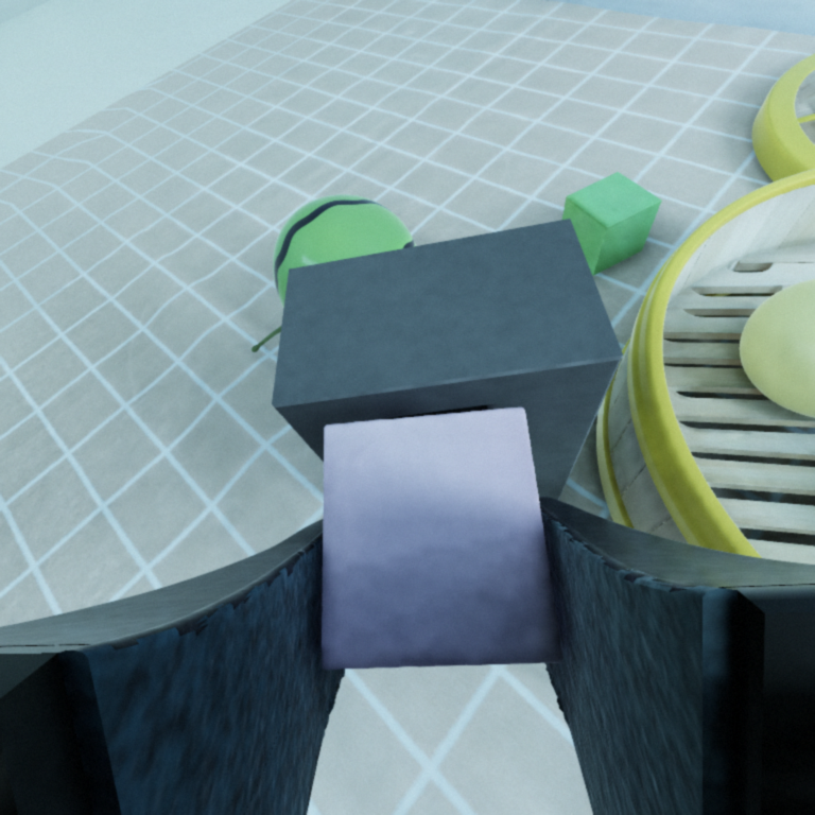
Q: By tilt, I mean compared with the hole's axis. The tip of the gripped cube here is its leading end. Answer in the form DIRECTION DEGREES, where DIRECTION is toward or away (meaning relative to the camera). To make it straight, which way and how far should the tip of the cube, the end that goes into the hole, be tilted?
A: away 10
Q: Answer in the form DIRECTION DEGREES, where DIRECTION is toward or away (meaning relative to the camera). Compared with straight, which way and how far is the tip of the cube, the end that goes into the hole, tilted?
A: toward 10
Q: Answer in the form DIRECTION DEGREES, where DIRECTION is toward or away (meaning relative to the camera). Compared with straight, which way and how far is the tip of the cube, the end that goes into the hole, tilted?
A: toward 10
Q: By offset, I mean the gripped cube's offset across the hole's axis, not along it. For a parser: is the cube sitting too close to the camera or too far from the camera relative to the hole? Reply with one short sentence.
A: It is too close to the camera.
